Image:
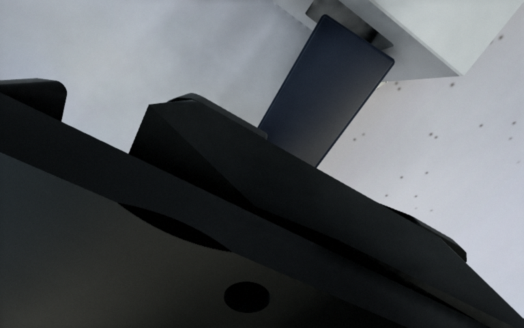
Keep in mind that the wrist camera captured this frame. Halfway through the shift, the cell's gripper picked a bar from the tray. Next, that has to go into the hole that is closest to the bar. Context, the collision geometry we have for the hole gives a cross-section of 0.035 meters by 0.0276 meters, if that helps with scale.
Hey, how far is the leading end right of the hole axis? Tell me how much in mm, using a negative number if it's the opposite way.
6.0
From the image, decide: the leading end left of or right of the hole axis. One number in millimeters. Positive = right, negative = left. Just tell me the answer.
6.0
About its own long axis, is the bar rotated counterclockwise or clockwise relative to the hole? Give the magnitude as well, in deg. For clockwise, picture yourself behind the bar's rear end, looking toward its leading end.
counterclockwise, 7.6 degrees
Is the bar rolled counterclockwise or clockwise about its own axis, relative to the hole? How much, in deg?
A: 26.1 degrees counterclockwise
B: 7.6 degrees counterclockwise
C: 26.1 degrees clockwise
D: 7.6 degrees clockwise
B
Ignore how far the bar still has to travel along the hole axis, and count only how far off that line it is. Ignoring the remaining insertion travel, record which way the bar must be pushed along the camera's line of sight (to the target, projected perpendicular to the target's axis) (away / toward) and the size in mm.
Toward, 1.8 mm
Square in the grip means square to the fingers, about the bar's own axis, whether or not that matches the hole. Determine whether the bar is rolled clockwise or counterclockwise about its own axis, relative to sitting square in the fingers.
counterclockwise
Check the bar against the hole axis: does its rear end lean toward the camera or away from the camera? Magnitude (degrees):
away, 6.9 degrees
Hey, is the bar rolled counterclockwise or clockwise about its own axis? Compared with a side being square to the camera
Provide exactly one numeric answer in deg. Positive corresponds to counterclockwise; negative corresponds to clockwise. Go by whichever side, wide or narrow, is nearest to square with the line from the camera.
-7.0
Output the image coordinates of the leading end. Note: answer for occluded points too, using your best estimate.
[352, 42]
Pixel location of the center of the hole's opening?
[345, 28]
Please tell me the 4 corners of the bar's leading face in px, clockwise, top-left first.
[324, 11], [398, 60], [373, 65], [316, 27]
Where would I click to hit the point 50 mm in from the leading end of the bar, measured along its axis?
[290, 137]
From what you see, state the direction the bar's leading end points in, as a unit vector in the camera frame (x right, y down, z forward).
[0.50, -0.79, -0.36]
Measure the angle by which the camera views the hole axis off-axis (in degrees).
68.1 degrees
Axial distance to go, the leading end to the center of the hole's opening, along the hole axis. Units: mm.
2.4 mm
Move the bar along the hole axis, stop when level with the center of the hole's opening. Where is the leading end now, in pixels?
[356, 37]
